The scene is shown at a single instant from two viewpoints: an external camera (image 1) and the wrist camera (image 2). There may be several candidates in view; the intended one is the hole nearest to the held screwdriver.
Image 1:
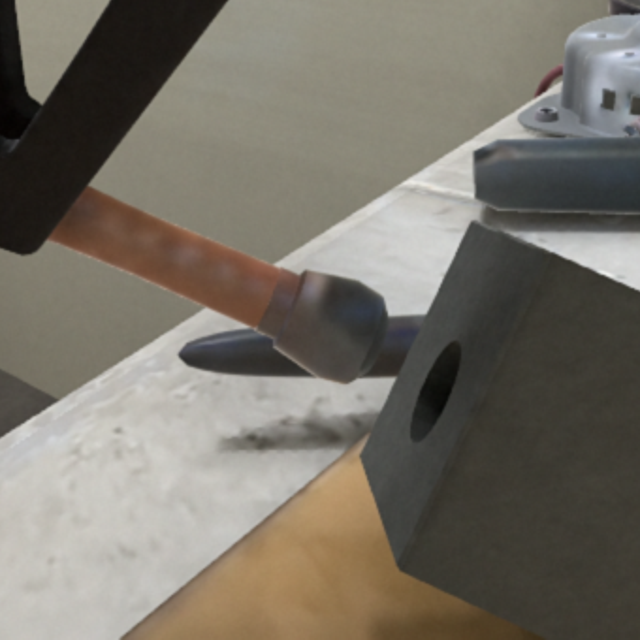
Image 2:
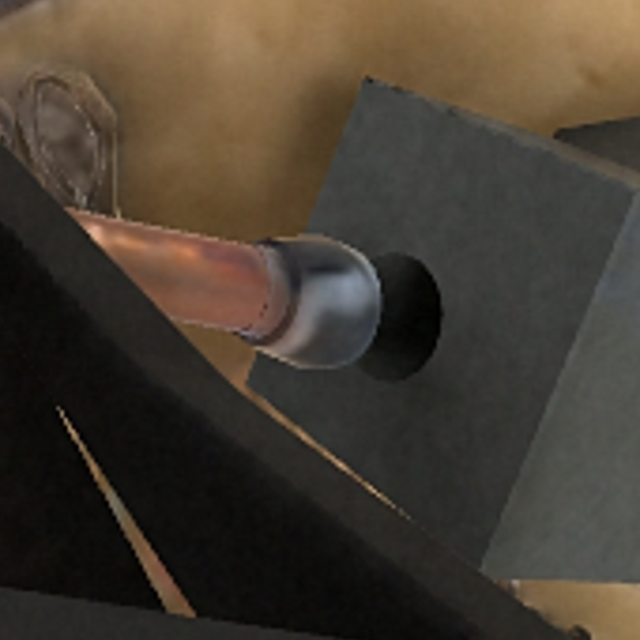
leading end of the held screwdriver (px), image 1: (376, 345)
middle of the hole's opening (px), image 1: (435, 391)
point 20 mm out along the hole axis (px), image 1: (295, 327)
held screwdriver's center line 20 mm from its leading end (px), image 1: (236, 285)
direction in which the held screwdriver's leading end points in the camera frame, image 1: [0.92, 0.39, -0.05]
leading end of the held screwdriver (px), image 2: (348, 308)
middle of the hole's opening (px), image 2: (391, 316)
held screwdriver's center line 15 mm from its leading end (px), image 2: (243, 288)
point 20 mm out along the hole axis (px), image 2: (261, 291)
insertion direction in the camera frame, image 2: [0.81, 0.24, 0.54]
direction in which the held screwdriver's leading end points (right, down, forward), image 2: [0.82, 0.23, 0.53]
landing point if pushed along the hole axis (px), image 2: (407, 319)
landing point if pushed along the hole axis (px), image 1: (441, 374)
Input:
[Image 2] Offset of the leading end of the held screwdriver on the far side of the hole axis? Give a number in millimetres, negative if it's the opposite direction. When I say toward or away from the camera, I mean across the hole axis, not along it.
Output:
-2.4
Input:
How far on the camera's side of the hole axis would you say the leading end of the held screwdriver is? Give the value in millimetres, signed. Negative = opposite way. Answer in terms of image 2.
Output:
+2.4
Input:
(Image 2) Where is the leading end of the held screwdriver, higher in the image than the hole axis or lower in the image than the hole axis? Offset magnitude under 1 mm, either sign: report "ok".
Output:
ok
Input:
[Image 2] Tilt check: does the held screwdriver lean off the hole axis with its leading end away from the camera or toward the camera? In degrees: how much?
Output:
1° toward
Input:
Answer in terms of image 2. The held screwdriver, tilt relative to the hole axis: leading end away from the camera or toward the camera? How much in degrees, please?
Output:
1° toward
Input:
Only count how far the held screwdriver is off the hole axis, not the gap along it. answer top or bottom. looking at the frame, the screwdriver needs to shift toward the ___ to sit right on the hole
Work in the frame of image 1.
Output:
bottom
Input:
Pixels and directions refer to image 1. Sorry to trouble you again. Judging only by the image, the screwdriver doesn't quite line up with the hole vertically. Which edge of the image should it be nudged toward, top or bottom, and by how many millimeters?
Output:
Bottom, 2.3 mm
